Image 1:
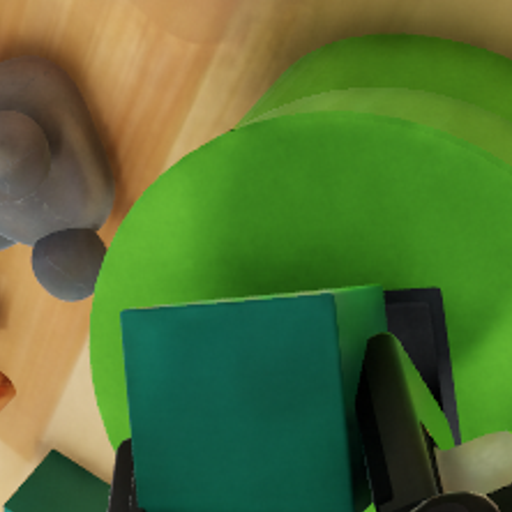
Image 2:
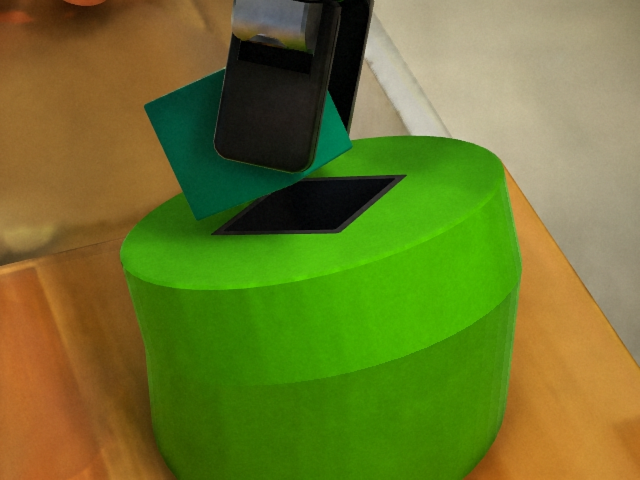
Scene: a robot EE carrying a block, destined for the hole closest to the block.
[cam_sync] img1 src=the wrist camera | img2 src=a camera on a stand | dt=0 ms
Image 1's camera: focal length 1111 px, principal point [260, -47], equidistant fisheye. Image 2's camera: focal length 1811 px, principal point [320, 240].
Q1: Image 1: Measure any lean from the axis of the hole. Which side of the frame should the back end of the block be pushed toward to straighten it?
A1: Left

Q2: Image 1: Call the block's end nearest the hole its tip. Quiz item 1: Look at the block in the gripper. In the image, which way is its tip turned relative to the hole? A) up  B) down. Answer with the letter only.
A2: B

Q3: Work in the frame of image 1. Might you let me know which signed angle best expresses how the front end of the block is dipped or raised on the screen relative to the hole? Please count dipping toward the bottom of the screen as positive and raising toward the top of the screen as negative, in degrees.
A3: +17°

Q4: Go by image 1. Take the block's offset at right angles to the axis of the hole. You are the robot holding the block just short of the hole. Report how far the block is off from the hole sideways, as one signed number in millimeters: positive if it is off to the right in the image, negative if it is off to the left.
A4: -5.4 mm

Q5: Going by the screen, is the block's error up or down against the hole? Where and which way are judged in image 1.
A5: The error is up on the screen.

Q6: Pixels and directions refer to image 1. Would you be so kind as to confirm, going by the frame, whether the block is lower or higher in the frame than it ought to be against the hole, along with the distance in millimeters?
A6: Higher, 3.9 mm

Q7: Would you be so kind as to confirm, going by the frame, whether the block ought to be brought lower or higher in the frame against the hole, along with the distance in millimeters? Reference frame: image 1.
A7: Lower, 3.9 mm

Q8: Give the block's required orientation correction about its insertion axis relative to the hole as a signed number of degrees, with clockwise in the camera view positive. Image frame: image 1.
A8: 2°
